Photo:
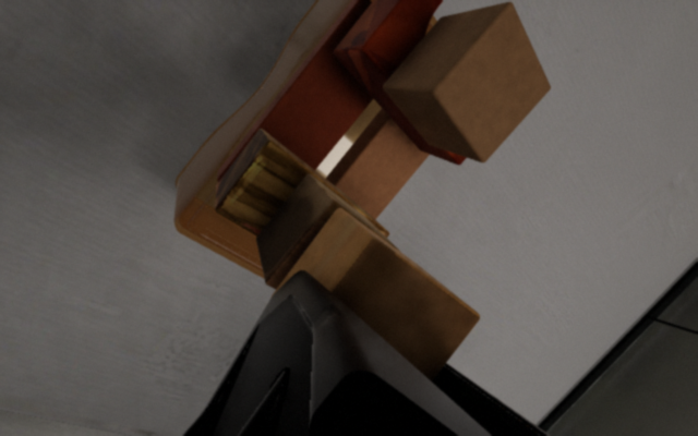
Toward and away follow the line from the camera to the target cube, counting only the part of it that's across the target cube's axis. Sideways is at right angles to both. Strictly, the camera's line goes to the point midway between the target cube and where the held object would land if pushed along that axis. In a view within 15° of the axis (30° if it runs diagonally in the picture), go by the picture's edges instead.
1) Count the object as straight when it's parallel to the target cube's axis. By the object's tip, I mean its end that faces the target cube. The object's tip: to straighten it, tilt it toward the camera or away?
Toward, by 12°.
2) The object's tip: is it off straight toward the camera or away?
Away, by 12°.
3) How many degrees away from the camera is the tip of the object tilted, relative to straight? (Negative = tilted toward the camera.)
12°
